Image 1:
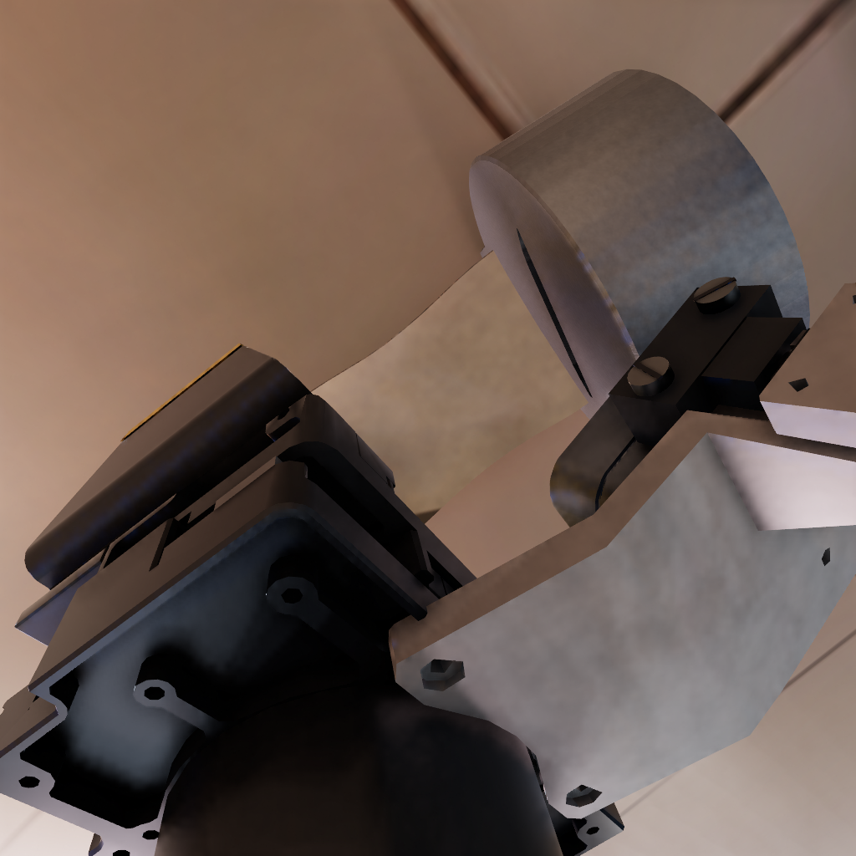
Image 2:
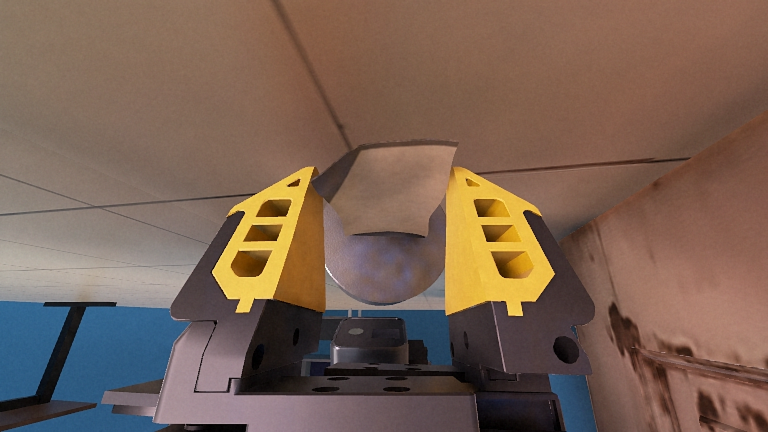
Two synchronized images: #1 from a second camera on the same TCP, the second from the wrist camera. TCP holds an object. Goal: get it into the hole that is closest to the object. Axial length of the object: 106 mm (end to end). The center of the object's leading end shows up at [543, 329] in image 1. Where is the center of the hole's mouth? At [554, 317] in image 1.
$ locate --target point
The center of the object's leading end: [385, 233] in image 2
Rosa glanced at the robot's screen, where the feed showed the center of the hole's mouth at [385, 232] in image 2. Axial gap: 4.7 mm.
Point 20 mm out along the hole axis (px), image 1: [494, 354]
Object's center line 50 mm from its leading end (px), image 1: [403, 431]
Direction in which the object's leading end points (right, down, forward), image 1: [0.81, -0.59, -0.08]
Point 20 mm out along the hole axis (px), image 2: [388, 223]
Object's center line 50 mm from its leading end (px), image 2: [386, 206]
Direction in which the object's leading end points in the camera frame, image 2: [0.00, 0.35, 0.94]
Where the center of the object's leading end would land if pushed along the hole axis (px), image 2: [385, 235]
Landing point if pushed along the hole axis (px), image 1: [557, 320]

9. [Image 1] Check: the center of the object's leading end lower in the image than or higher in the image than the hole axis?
Lower

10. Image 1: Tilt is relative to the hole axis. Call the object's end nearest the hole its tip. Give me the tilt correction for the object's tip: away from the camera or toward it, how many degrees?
Away from the camera, 2°

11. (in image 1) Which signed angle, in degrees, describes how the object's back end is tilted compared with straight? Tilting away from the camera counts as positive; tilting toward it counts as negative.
+2°

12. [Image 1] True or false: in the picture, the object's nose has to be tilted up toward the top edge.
False

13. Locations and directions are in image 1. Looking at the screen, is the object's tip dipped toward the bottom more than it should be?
No
